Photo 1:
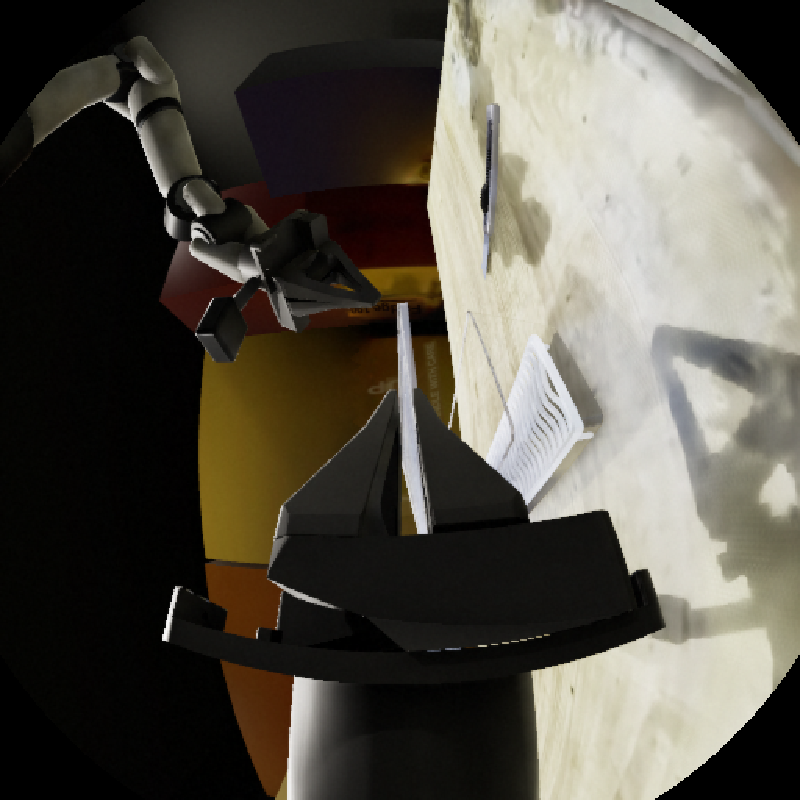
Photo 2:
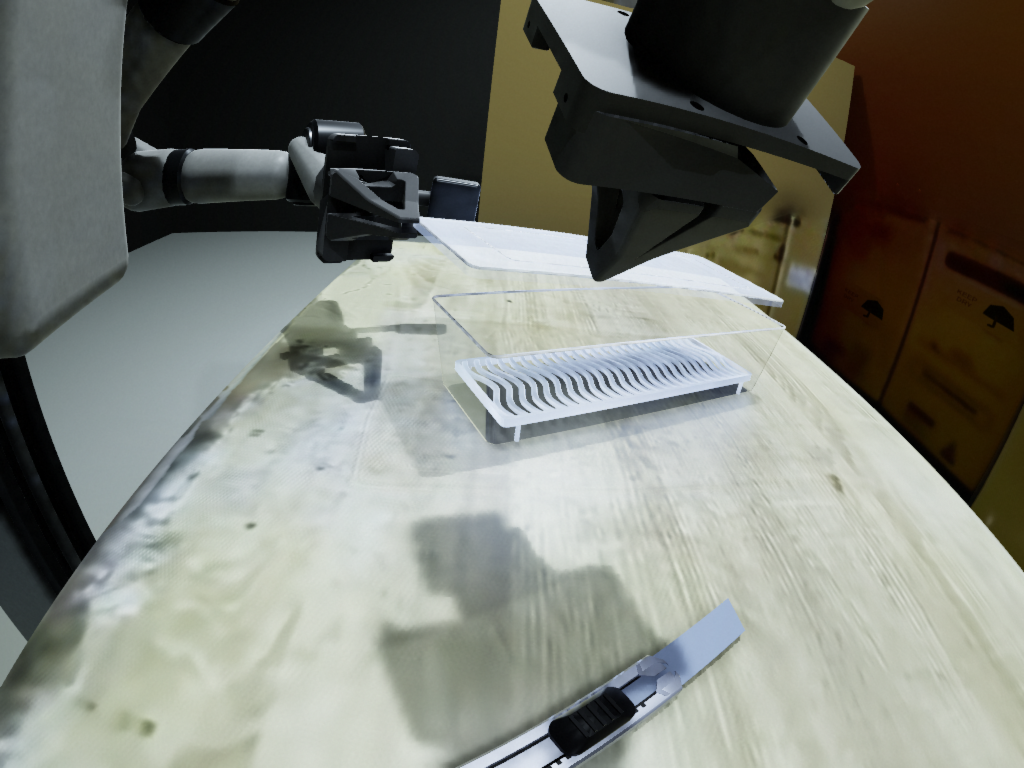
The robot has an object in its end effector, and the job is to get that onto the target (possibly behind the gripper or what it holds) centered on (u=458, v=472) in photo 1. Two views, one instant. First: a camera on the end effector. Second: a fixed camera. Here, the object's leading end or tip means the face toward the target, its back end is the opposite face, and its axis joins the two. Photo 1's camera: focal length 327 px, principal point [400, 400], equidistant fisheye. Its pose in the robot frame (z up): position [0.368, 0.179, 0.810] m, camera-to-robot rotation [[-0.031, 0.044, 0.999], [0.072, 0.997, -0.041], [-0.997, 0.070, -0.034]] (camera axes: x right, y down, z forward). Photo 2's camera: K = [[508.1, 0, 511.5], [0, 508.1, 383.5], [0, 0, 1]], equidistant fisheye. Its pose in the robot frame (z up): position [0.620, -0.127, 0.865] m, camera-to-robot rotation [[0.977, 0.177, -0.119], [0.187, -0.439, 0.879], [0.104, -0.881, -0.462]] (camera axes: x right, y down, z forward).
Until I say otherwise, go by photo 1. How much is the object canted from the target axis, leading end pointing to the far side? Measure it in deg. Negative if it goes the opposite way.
-6
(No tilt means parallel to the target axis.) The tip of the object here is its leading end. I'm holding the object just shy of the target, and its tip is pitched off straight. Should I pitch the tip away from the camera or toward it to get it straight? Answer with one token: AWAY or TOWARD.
AWAY
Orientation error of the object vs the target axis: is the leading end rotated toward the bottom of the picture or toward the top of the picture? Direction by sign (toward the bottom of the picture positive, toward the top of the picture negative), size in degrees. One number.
1
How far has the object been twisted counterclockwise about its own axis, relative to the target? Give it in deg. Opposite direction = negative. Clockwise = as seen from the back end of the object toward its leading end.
0
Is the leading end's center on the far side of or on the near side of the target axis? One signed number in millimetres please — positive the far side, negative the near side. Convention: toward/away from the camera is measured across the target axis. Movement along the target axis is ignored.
-12
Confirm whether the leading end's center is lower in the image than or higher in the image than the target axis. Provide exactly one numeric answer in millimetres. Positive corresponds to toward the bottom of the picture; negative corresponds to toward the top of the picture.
5
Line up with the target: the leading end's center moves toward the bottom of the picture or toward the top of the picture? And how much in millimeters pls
up, 5 mm
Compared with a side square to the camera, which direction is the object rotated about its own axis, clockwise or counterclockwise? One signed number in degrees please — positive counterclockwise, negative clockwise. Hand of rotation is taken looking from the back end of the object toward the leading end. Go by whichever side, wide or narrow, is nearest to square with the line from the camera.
25
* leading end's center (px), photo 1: [425, 481]
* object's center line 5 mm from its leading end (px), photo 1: [419, 482]
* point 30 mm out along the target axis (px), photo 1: [425, 475]
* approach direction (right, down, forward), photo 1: [1.00, -0.07, 0.03]
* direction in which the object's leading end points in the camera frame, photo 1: [0.99, -0.09, -0.08]
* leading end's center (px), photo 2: [622, 265]
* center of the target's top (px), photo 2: [632, 310]
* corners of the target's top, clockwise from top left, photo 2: [428, 295], [705, 286], [789, 327], [489, 358]
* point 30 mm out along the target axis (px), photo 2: [639, 271]
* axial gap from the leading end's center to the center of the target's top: 32 mm
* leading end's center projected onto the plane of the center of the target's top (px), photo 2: [615, 305]
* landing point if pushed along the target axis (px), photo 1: [461, 478]
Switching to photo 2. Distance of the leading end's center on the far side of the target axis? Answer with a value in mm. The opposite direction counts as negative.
2
